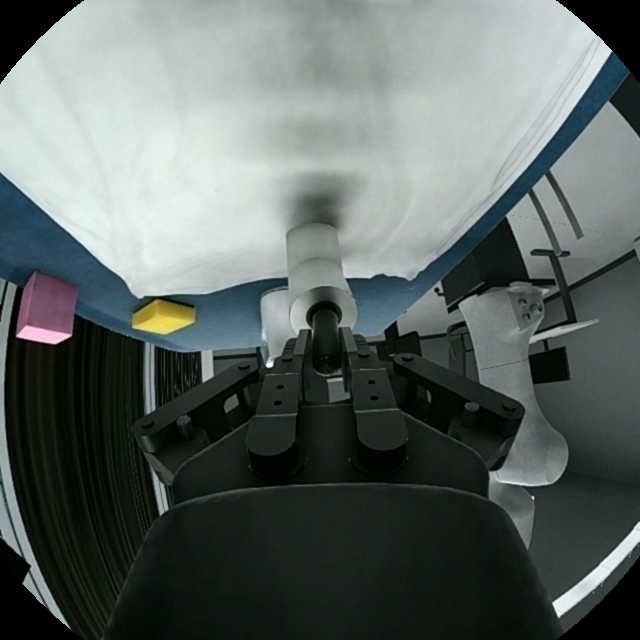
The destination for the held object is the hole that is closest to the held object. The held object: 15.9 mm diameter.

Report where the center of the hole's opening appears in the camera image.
[324, 316]
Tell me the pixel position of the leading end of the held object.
[325, 319]
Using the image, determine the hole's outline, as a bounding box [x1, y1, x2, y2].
[309, 304, 338, 328]
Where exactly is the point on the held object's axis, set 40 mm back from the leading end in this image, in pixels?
[326, 360]
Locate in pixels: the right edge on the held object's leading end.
[337, 317]
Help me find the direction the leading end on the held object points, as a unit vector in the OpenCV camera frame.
[-0.01, -0.54, 0.84]
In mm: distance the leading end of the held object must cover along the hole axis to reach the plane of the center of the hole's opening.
4.1 mm
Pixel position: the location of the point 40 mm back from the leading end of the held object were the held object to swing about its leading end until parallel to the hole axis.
[334, 360]
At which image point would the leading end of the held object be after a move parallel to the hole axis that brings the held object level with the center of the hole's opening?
[324, 316]
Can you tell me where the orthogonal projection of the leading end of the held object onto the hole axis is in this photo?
[324, 320]
